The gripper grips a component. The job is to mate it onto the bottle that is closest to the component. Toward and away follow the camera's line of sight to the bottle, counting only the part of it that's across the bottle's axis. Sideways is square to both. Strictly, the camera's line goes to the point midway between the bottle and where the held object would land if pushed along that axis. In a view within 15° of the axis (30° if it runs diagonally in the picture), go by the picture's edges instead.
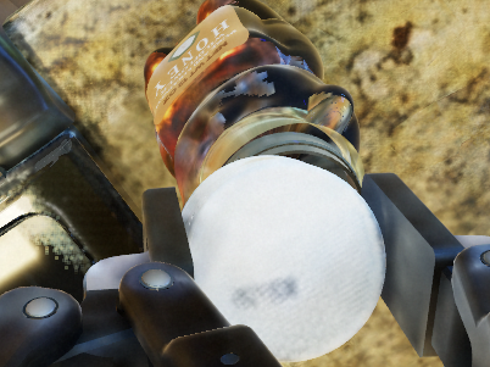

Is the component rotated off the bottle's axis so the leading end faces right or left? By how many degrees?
8 degrees left

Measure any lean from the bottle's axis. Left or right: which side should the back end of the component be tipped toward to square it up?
Left

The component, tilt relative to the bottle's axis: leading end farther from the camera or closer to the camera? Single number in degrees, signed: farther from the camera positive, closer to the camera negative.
+17

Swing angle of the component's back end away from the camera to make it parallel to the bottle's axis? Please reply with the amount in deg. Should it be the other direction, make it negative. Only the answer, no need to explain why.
+17

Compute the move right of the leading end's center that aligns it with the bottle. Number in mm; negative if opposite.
+8.2

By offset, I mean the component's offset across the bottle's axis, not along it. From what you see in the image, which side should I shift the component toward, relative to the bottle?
The right
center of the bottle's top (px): [293, 217]
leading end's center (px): [267, 248]
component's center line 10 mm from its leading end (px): [276, 255]
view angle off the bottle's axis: 28 degrees
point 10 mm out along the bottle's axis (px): [303, 236]
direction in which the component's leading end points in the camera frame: [0.00, -0.02, 1.00]
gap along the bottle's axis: 10.0 mm
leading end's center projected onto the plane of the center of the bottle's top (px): [259, 228]
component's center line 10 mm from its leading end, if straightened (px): [276, 270]
